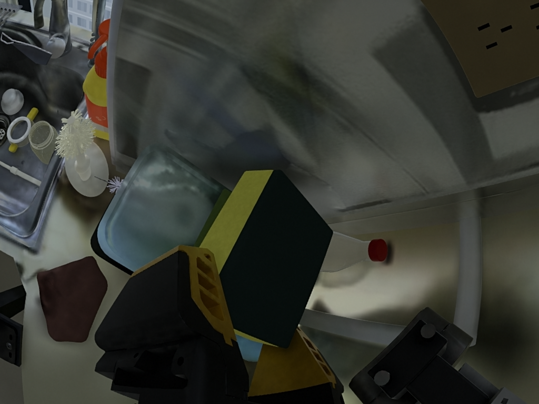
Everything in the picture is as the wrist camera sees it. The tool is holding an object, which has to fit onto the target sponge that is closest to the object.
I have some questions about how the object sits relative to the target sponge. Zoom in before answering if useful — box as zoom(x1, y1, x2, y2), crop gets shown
zoom(90, 110, 360, 380)
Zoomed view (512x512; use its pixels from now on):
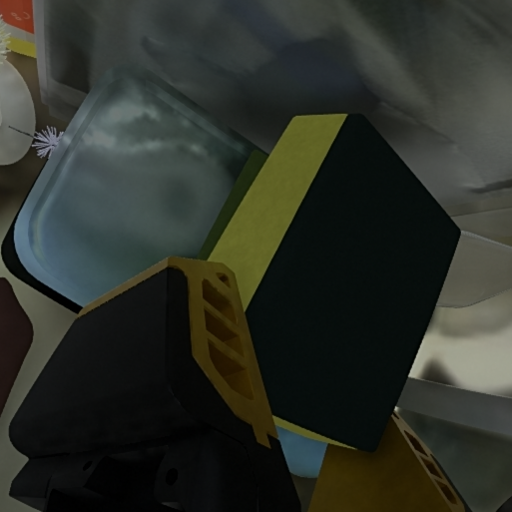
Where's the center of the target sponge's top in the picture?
[278, 279]
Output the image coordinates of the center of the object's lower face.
[308, 282]
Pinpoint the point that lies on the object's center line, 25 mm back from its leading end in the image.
[362, 284]
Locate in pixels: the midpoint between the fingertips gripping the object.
[296, 343]
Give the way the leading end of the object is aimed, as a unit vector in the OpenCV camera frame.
[-0.74, 0.13, 0.66]
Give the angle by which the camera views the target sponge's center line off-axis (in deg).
25.5°
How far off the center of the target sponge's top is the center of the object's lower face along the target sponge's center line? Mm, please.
49 mm
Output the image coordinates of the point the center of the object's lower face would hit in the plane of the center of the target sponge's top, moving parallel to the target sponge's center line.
[256, 278]
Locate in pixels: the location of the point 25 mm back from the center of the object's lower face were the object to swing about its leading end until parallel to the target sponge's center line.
[348, 284]
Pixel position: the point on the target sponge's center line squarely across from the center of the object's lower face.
[334, 282]
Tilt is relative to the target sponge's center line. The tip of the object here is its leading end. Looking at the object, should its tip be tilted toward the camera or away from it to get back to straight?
away
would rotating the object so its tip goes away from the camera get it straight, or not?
yes
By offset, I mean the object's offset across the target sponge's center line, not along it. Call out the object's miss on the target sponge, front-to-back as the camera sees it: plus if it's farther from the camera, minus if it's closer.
-11 mm
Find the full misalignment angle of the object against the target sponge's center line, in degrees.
14.4°
